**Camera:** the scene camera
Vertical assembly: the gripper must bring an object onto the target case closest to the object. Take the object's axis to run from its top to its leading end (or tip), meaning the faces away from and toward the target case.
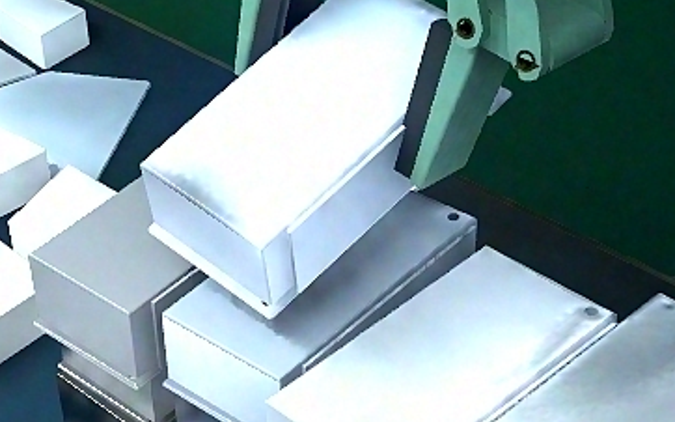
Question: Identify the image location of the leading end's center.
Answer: [329, 162]
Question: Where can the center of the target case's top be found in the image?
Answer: [324, 265]
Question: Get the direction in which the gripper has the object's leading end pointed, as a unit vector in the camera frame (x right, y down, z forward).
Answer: [0.24, 0.52, 0.82]
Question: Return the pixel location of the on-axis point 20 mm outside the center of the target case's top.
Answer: [324, 217]
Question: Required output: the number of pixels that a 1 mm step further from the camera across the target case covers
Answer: 2.0
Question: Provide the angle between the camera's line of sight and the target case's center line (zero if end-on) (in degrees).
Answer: 49.8°
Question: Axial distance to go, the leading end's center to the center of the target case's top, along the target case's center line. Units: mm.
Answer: 36.4 mm
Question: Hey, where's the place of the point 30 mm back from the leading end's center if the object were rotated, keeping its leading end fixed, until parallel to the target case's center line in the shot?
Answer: [328, 82]
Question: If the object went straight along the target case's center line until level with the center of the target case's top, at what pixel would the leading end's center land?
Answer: [329, 251]
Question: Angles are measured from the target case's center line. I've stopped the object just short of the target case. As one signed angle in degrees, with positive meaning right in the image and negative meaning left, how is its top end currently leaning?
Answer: -3.0°
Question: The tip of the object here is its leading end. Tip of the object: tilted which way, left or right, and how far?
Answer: 3.0° to the right
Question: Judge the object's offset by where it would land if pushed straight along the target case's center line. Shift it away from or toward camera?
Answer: Toward
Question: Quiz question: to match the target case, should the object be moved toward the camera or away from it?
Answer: Toward it
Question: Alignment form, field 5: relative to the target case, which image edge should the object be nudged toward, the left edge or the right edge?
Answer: Left edge
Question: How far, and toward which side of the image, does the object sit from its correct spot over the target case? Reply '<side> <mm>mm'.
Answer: right 1.7mm
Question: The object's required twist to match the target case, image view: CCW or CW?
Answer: CCW
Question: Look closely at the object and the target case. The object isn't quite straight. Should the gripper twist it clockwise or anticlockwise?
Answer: anticlockwise
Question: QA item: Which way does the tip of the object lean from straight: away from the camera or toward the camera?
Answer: The tip leans 14.7° away from the camera.
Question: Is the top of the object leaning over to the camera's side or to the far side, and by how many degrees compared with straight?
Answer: To the camera's side, 14.7 degrees.
